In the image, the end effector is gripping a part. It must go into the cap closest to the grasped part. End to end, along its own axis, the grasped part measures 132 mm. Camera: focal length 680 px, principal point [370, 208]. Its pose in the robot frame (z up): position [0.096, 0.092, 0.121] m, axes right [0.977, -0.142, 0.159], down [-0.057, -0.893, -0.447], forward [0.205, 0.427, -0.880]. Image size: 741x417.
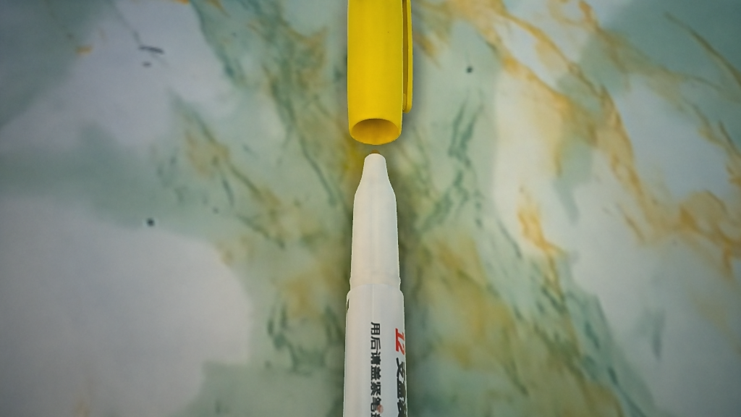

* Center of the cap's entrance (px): [375, 131]
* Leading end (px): [374, 149]
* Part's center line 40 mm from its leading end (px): [375, 335]
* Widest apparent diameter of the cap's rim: 46 px
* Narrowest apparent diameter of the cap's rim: 25 px
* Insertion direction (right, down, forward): [0.00, -0.90, 0.44]
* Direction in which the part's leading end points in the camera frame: [0.00, -0.83, 0.55]
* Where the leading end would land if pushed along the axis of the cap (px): [374, 135]
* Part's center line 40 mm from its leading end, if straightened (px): [375, 344]
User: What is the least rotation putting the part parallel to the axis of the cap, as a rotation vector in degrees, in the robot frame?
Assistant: [7, -1, 1]
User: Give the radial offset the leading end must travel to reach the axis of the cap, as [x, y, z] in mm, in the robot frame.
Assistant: [-0.2, 0.0, 1.6]
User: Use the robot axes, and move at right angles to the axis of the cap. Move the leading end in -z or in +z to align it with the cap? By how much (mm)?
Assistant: +z, 2 mm
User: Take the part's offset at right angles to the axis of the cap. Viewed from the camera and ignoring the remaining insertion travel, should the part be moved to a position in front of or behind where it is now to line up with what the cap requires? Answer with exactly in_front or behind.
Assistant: in_front
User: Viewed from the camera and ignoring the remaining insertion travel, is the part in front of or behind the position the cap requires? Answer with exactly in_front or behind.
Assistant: behind
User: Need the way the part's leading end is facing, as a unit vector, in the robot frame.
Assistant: [0.16, 0.98, -0.11]
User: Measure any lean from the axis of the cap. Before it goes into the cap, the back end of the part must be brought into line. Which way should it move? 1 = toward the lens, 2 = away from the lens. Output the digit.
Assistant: 2
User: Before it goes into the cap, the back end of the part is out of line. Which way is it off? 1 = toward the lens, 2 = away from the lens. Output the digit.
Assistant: 1
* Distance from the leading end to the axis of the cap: 2 mm
